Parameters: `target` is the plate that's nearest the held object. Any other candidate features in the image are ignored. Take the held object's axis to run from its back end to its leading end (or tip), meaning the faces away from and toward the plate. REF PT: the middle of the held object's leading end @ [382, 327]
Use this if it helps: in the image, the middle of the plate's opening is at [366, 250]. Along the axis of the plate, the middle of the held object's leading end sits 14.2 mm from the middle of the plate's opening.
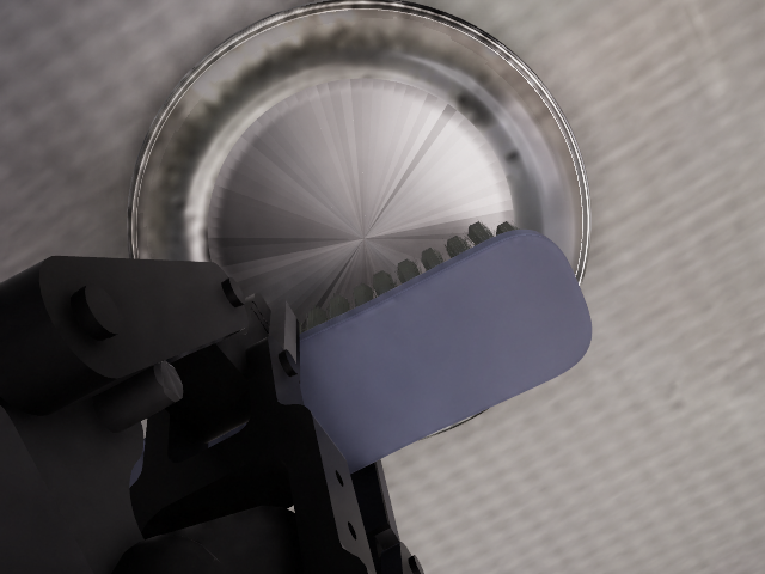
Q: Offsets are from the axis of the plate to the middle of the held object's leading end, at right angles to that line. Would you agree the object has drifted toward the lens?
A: No
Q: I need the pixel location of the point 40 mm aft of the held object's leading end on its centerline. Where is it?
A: [398, 398]
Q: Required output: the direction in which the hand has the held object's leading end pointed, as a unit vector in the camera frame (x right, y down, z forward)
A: [-0.09, -0.33, 0.94]
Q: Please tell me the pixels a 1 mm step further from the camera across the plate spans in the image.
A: 3.3
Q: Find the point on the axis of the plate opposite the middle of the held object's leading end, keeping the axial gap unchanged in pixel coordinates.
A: [369, 264]
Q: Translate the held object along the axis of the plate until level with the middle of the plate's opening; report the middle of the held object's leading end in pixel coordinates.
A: [378, 309]
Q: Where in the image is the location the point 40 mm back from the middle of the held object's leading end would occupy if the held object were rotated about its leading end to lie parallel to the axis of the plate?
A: [398, 398]
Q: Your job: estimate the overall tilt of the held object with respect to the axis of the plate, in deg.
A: 0°
